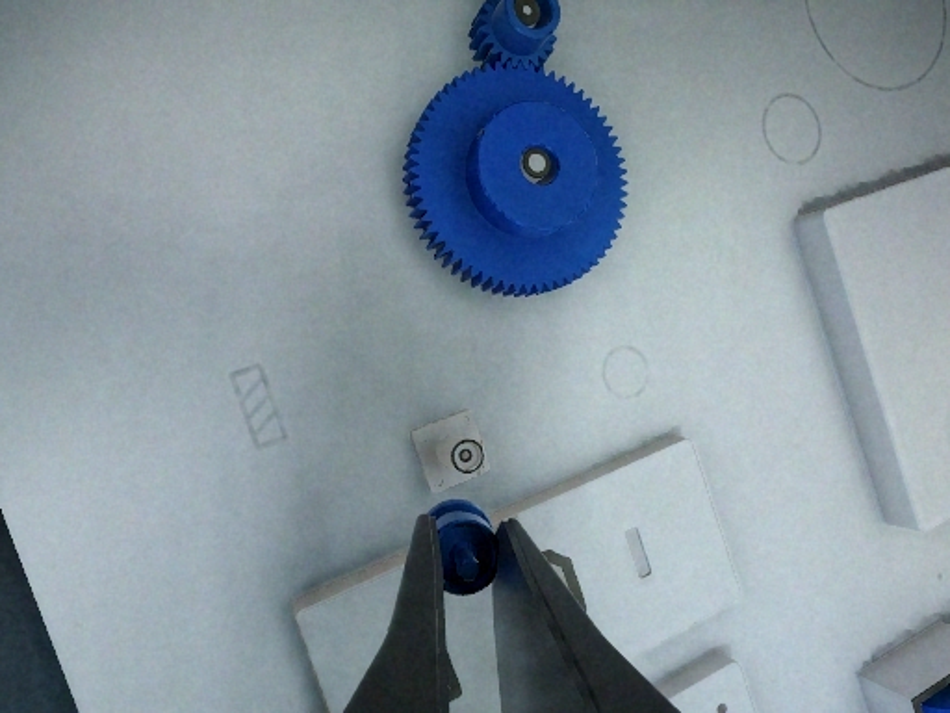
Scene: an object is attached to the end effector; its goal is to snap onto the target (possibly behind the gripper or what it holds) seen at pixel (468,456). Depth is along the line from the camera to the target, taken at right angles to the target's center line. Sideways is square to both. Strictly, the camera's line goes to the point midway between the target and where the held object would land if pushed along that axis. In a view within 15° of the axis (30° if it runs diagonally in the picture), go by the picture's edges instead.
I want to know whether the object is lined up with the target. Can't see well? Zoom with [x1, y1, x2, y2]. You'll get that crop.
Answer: [320, 370, 570, 620]
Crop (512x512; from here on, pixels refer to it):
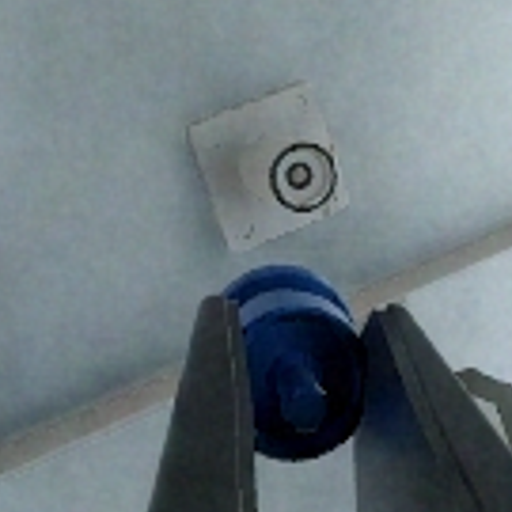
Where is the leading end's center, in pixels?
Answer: (278, 339)
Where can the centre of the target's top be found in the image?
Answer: (304, 177)
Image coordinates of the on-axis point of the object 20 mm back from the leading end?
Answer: (303, 402)
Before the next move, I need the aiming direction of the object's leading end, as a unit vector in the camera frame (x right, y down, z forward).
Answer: [-0.13, 0.00, 0.99]
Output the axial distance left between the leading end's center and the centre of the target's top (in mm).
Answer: 30 mm
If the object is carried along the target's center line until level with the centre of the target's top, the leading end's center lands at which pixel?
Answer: (208, 287)
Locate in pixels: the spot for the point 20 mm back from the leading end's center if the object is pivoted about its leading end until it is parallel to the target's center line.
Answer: (343, 387)
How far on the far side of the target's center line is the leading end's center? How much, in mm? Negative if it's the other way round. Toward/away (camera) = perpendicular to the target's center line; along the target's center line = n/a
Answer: -5
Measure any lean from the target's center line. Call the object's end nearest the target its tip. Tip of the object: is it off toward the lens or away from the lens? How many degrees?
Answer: Away from the lens, 7°
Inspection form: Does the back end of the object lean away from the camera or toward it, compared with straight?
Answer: The back end leans 7° toward the camera.
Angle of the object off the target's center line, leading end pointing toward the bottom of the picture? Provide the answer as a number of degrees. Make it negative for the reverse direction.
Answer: -7
